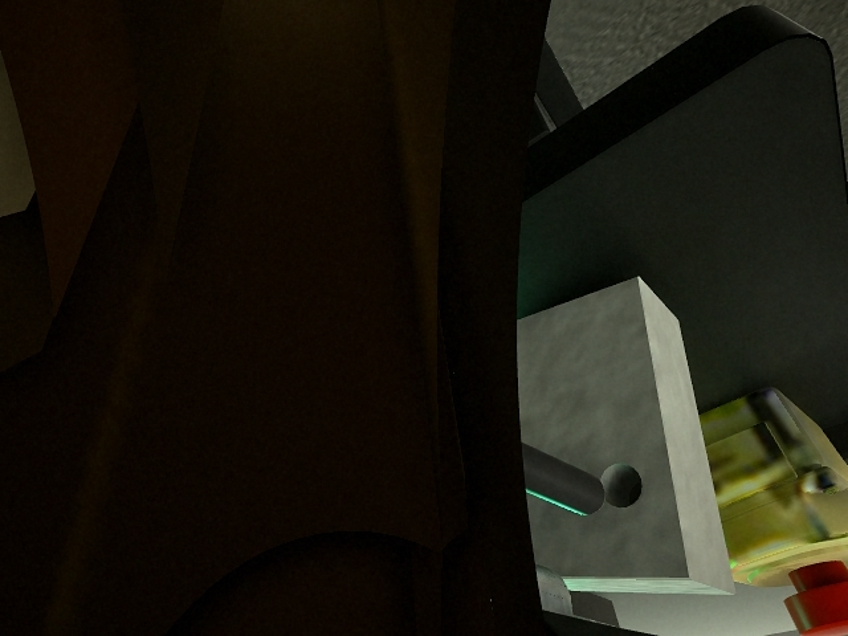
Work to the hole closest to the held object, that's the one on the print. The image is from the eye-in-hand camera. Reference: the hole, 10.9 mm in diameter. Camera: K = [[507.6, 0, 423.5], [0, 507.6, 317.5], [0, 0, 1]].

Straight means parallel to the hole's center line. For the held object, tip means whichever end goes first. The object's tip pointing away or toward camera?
toward
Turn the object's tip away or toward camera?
away
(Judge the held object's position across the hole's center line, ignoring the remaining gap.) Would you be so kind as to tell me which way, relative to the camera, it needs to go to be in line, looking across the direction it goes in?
Away from the camera
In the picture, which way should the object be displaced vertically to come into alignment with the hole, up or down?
Up
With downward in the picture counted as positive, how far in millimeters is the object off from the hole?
+5.4 mm
